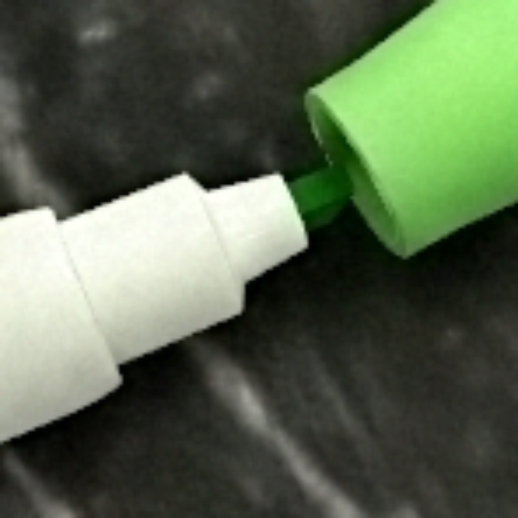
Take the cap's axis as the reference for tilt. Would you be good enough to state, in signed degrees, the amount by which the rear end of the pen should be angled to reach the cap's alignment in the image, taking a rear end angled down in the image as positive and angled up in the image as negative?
+8°

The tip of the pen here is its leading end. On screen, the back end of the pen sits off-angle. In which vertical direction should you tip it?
Down
